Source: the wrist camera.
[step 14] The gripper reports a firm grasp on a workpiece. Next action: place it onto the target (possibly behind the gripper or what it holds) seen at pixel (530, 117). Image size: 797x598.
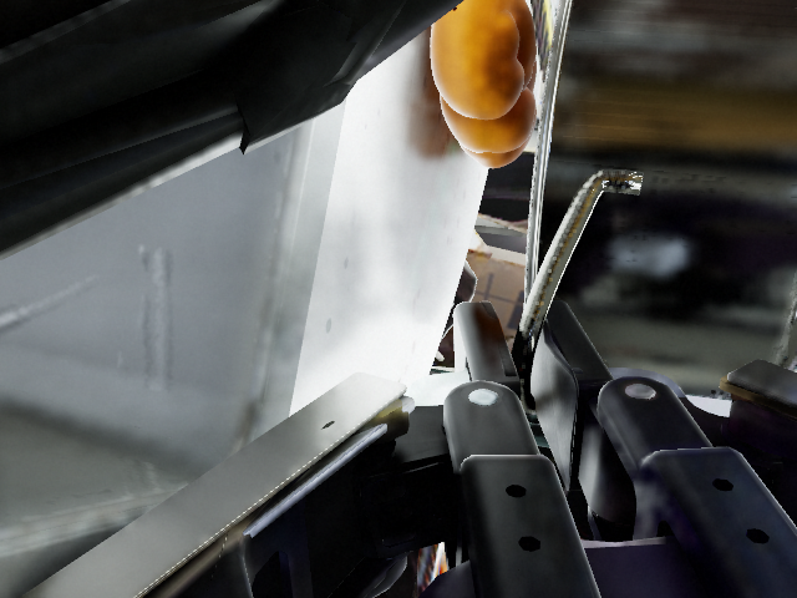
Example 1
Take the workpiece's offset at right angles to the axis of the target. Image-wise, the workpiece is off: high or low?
Low

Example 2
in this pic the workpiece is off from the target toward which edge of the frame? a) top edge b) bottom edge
b
